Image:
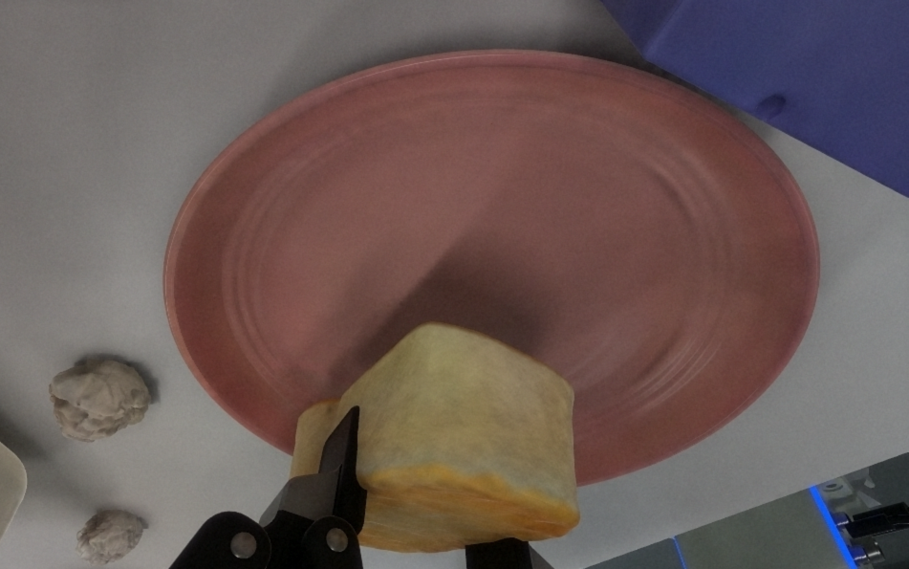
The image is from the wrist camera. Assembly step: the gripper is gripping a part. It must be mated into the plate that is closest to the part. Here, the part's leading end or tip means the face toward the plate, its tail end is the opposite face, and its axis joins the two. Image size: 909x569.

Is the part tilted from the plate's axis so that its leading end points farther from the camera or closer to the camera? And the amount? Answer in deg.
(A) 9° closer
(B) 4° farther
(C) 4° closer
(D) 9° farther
A
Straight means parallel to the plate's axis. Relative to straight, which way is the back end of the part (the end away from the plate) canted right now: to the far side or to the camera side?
Far side
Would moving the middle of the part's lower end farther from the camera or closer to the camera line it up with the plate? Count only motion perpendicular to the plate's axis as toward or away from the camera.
Closer
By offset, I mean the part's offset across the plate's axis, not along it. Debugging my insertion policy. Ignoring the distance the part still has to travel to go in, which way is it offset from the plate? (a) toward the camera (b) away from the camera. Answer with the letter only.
b
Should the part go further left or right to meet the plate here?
right
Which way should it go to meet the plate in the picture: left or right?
Right
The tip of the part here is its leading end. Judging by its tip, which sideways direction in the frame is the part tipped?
Right
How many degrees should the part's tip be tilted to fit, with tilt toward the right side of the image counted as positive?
-7°
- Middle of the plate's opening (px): (472, 368)
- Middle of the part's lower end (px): (418, 411)
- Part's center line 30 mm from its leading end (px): (401, 504)
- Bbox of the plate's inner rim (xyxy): [172, 68, 808, 495]
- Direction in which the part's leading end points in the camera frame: [0.17, -0.80, 0.58]
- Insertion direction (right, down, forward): [0.05, -0.71, 0.71]
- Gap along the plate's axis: 11.2 mm
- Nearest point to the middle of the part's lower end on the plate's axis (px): (473, 396)
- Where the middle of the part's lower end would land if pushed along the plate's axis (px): (420, 383)
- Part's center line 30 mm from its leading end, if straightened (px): (413, 500)
